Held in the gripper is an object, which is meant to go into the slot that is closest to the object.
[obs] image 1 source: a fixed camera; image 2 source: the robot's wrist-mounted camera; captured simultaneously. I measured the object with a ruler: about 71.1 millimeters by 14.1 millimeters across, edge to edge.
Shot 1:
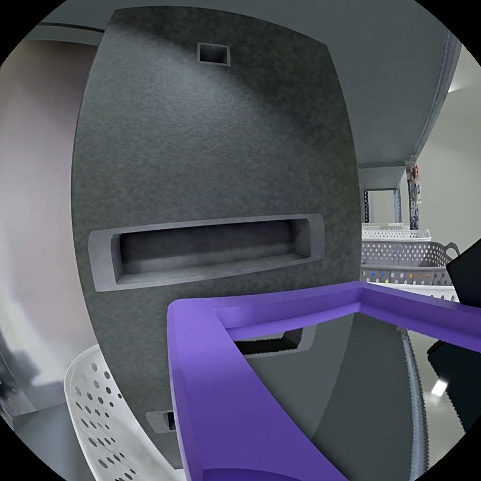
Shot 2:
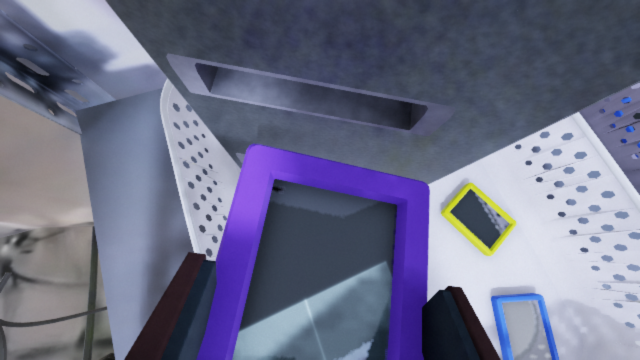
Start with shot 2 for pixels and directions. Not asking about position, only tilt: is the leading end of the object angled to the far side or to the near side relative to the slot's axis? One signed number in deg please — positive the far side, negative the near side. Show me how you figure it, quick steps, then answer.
Leading end at x=340, y=167
50 mm back along its center line: x=319, y=306
If it were straight, that would be at x=319, y=304
The difference has a component of 1.8 px to the near side
At about 0.69 px/mm, that's 1.8 / 0.69 = 2.6 mm
Its back end leans asin(2.6 / 50) = 3° that way, so its leading end points to the far side
Answer: 3
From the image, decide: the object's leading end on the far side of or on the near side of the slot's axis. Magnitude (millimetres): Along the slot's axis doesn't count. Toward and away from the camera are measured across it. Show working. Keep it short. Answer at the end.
Shot 2: leading end at x=340, y=167, slot at x=311, y=99
Shot 1: leading end at x=285, y=310, slot at x=222, y=248
Let g be the gap along the axis, d the offset away from shot 2's camera, and s the offset to the right in shot 2
s ≈ 14.1 mm
In shot 2 it looks 22.4 mm out along the axis: 0.84 g + 0.53 d - 0.05 s = 22.4
In shot 1 it looks 9.8 mm across the axis (down is positive): 0.85 d - 0.53 s = 9.8
Solving: g = 14.7 mm, d = 20.3 mm
Answer: far side, 20.3 mm
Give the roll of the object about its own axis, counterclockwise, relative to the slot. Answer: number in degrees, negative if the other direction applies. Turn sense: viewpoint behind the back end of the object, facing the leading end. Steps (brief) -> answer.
Across its leading end, its midline runs from x=250, y=146 to x=421, y=185
Matched to the slot, that would run from x=251, y=151 to x=427, y=183
So it's rolled about 7° clockwise
Answer: -7
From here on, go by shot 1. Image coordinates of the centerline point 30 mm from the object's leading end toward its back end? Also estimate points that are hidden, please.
x=358, y=353
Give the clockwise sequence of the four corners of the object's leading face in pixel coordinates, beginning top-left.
x=167, y=297, x=357, y=279, x=352, y=312, x=171, y=344
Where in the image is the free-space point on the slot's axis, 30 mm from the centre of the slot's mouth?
x=263, y=267
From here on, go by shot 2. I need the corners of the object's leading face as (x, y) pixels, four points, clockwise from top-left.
x=248, y=138, x=432, y=181, x=412, y=189, x=251, y=154
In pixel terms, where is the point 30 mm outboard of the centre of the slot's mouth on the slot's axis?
x=294, y=186
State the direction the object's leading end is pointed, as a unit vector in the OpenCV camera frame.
[0.16, -0.94, 0.31]
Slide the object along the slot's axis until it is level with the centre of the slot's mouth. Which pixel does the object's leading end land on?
x=345, y=133
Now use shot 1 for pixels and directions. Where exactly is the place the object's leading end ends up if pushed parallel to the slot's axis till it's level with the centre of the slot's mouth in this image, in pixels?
x=264, y=296
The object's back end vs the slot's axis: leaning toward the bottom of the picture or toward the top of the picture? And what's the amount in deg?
up, 3 degrees
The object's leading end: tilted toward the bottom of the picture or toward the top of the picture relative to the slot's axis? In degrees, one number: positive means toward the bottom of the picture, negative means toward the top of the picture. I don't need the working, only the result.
3
